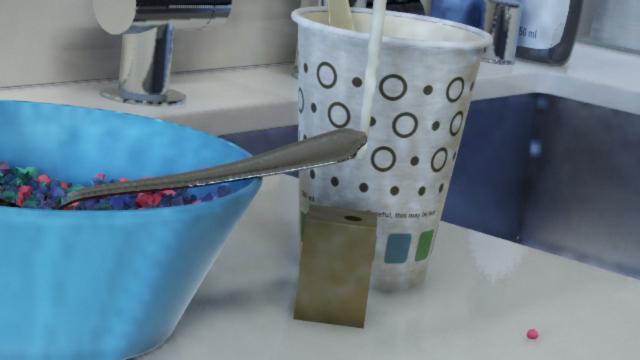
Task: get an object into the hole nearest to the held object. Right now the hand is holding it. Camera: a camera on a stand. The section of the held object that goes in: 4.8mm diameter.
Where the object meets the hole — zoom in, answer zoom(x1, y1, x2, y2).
zoom(250, 90, 430, 270)
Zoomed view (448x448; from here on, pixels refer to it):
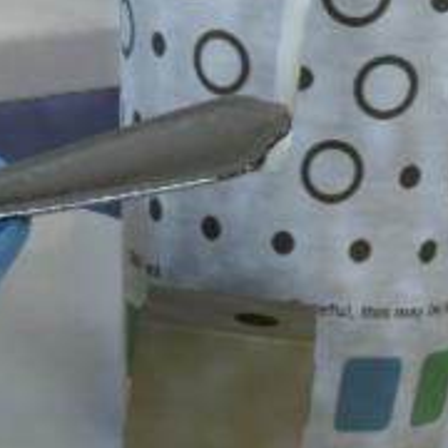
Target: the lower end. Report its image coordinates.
(275, 172)
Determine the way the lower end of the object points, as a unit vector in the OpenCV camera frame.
[-0.11, 0.97, 0.23]
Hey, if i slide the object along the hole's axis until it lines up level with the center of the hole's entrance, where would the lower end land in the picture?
(256, 317)
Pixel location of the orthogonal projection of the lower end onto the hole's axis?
(275, 174)
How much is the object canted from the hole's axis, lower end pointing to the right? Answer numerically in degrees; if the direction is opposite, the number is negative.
0.4
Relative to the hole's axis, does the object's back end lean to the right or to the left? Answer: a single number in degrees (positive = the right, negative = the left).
-0.4
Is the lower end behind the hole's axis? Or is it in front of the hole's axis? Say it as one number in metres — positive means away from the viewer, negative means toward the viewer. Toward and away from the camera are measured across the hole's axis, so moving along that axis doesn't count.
0.0015
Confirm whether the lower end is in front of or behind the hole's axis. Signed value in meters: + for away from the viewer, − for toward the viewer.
0.0015
